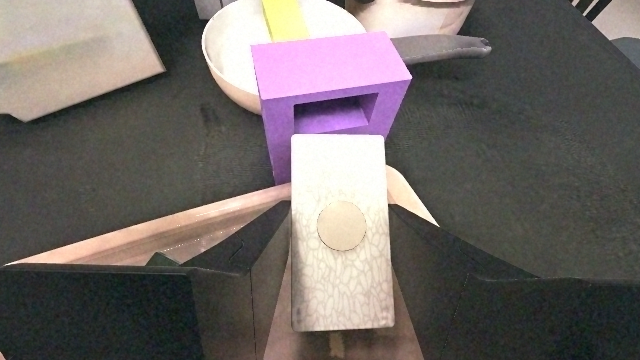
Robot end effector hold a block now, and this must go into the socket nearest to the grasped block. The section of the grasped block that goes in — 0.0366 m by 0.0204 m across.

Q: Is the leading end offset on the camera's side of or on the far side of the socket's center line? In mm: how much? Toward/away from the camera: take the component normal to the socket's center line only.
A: Camera's side, 1.1 mm

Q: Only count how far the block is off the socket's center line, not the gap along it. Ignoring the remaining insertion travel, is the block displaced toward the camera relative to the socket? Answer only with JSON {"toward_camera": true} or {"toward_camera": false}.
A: {"toward_camera": true}

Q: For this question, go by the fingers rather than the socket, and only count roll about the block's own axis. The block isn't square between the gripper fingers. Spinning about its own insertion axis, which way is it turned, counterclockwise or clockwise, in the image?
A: clockwise

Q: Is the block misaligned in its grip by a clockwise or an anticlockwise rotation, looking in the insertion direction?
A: Clockwise

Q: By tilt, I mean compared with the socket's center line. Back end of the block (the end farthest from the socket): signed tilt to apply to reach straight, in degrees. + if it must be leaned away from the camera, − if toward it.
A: -14°

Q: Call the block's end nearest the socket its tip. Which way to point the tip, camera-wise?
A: Away from the camera.
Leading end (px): [334, 142]
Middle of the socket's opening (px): [334, 115]
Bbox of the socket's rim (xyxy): [293, 92, 379, 137]
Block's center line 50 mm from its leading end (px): [338, 264]
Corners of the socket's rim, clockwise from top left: [293, 104], [379, 92], [368, 124], [294, 137]
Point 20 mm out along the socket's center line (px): [347, 151]
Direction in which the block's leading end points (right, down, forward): [-0.02, -0.98, 0.20]
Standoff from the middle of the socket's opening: 14.2 mm
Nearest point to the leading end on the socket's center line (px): [343, 140]
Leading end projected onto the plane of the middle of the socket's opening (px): [326, 117]
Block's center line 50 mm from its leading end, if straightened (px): [374, 257]
